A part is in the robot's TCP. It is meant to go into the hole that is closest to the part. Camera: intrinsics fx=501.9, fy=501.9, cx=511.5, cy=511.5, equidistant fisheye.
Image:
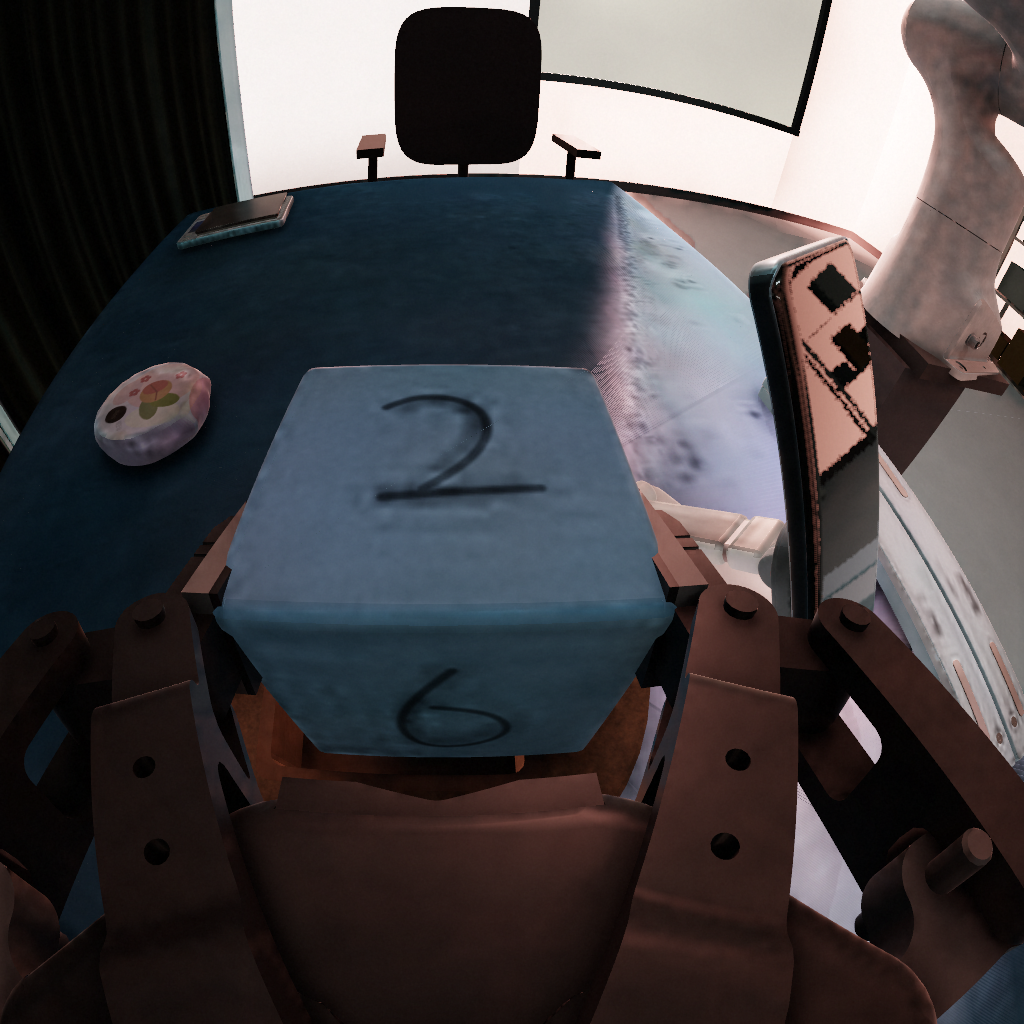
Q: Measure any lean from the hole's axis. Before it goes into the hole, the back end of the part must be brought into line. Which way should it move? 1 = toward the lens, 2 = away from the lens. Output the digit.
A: 1
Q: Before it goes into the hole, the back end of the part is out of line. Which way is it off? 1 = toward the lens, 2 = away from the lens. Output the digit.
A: 2
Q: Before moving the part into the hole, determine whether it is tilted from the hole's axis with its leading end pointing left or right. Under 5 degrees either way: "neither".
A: neither
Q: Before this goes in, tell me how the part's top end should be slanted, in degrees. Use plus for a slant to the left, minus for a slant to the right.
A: +2°
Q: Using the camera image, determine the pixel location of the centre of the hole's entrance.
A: (395, 652)
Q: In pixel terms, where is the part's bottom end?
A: (448, 637)
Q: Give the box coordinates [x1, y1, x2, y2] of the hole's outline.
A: [268, 549, 525, 773]
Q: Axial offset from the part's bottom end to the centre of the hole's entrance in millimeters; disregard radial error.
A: 8.1 mm
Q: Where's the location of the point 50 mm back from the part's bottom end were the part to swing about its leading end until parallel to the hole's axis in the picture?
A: (439, 537)
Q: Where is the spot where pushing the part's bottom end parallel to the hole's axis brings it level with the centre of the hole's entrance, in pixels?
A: (449, 648)
